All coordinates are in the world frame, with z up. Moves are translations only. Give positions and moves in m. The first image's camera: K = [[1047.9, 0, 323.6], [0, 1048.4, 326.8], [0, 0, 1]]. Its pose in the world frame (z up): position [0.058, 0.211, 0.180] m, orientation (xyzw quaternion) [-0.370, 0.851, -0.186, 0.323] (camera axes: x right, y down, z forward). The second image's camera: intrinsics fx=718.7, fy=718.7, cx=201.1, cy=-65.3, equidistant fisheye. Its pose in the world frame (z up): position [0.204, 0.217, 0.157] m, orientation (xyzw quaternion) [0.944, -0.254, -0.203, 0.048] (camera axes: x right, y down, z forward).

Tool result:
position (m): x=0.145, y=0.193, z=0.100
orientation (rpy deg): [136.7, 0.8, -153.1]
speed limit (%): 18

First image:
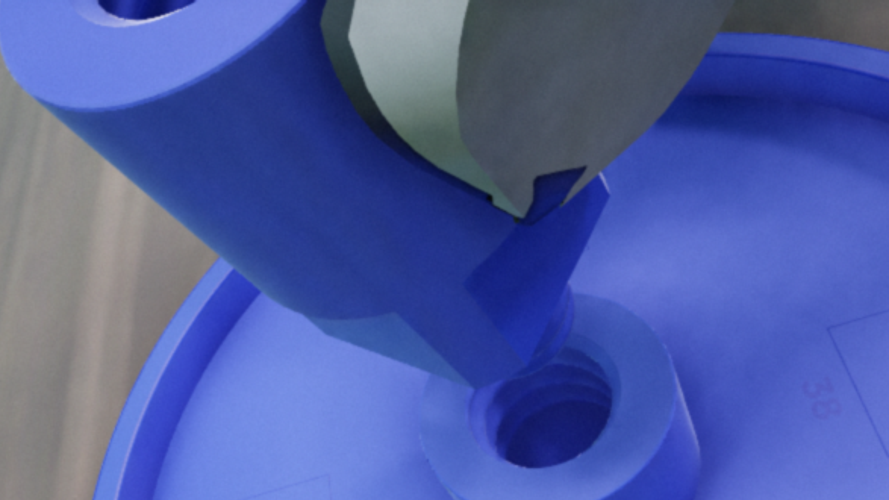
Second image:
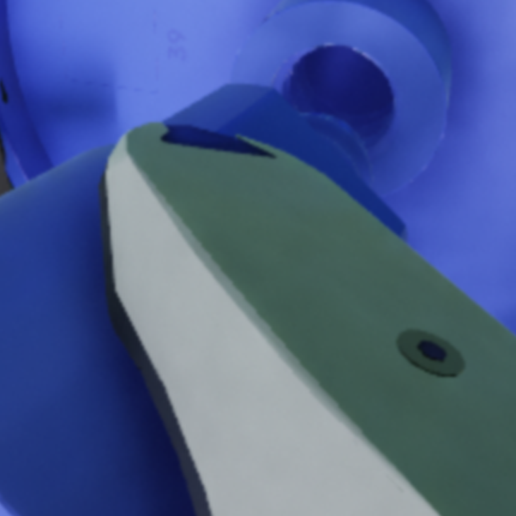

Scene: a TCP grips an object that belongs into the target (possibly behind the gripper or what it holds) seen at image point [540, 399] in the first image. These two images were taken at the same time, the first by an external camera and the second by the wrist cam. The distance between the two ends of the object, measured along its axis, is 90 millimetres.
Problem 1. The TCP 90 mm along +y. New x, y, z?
x=0.145, y=0.283, z=0.100
